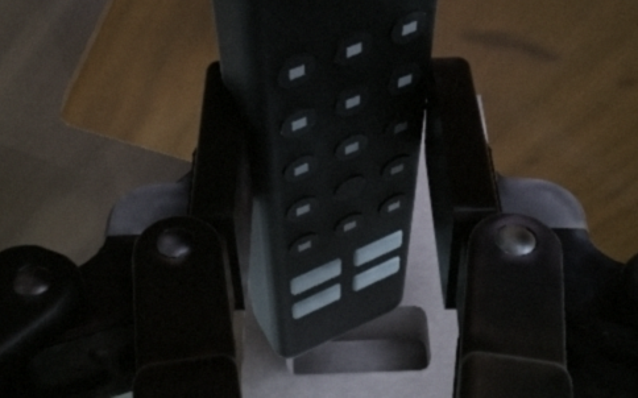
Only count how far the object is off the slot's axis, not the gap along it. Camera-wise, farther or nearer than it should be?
Farther
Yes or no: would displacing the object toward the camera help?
Yes
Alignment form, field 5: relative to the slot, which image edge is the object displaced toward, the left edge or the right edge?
Left edge
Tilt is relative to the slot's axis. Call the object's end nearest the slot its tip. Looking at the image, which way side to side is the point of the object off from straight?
Left
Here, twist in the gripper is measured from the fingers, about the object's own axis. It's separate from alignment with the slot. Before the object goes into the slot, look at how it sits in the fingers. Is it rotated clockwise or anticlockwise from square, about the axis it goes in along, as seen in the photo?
It's rotated anticlockwise from square.
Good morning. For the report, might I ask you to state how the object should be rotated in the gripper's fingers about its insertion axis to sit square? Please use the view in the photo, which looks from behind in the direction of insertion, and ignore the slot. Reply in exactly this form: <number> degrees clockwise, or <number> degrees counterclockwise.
28 degrees clockwise
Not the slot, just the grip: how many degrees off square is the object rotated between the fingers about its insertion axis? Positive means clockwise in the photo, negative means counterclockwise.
-28°
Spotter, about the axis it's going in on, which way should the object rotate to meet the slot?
Clockwise
